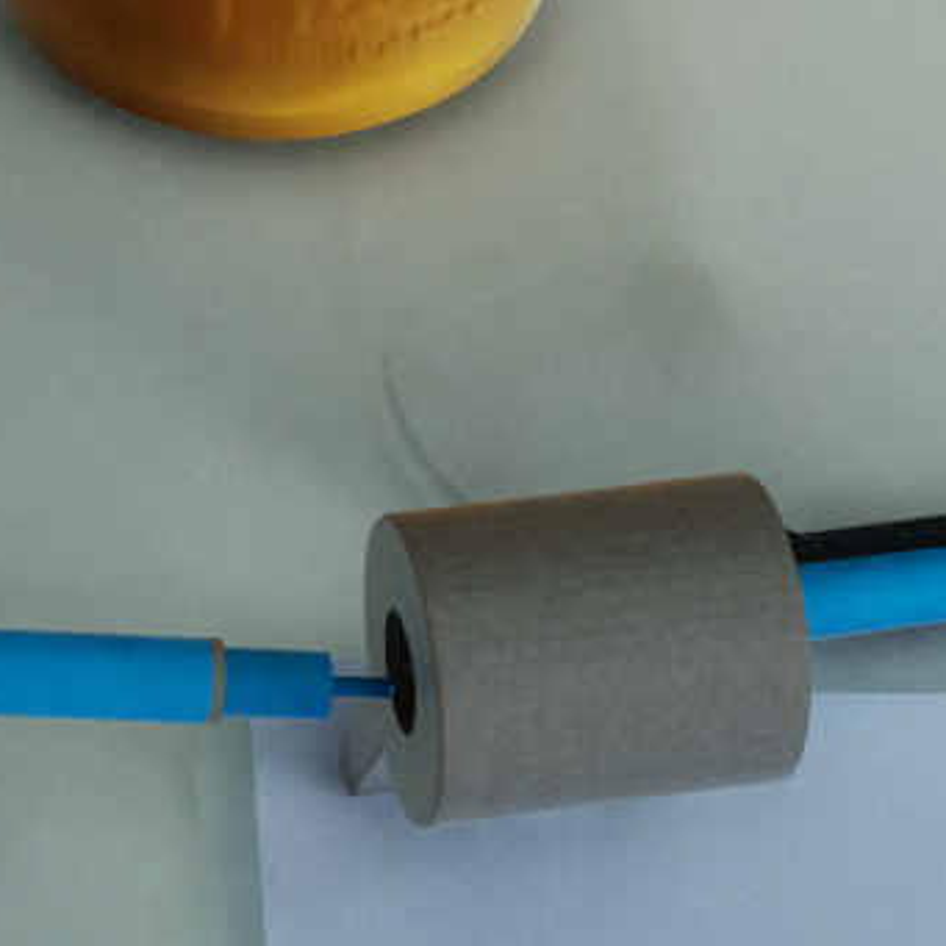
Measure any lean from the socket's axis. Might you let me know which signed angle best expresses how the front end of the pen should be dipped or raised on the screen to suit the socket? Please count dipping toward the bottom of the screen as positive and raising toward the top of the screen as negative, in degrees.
-9.4°

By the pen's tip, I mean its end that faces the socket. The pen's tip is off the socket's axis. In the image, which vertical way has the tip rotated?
Down

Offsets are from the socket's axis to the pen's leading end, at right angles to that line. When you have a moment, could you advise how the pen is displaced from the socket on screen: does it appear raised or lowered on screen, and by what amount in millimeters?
Lowered, 2 mm

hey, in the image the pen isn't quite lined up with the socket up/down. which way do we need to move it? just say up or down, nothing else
up

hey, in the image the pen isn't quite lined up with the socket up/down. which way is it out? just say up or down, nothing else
down
